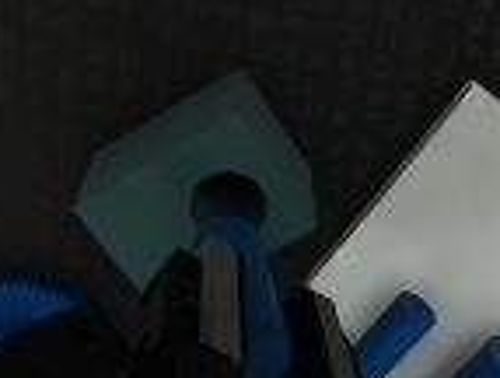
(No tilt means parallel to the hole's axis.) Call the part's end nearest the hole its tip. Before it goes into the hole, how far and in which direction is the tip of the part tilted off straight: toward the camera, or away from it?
7° away from the camera

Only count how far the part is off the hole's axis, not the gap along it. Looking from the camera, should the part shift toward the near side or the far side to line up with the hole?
Near side

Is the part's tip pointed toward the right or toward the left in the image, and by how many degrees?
Toward the left, 7°

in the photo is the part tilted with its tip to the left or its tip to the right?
left

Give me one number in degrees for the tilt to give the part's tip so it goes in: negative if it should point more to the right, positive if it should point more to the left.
-7°
